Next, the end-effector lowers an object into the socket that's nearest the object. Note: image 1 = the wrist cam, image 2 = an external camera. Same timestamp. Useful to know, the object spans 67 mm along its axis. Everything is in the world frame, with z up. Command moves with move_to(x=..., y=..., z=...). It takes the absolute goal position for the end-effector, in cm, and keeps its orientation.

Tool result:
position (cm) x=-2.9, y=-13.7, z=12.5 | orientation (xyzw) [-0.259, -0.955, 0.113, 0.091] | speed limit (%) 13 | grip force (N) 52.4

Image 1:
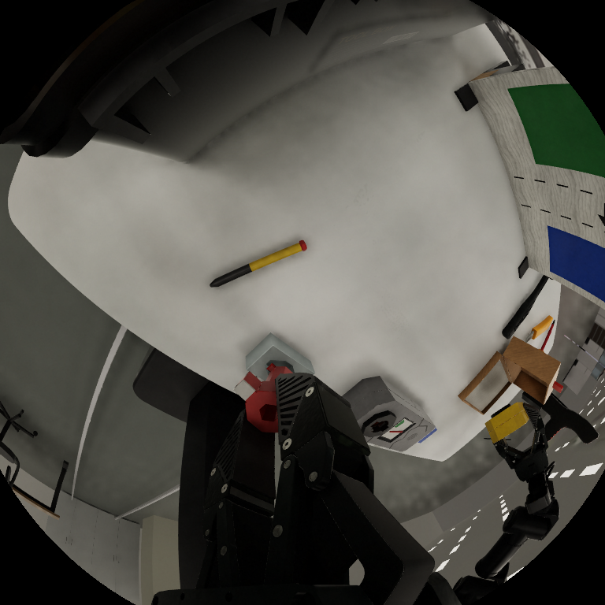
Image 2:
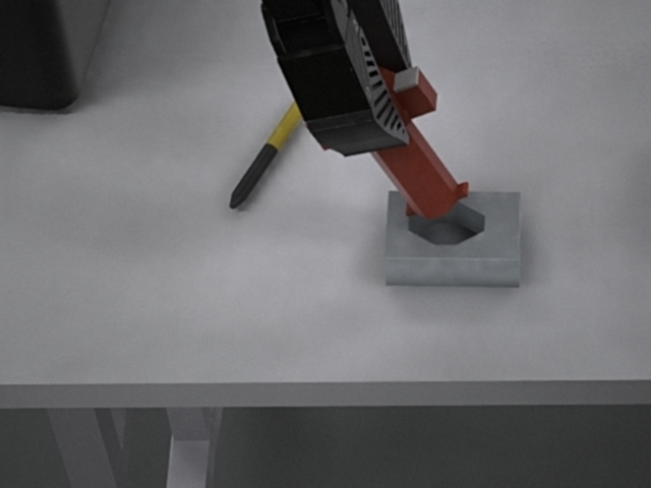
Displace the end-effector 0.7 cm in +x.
move_to(x=-2.2, y=-13.7, z=12.5)
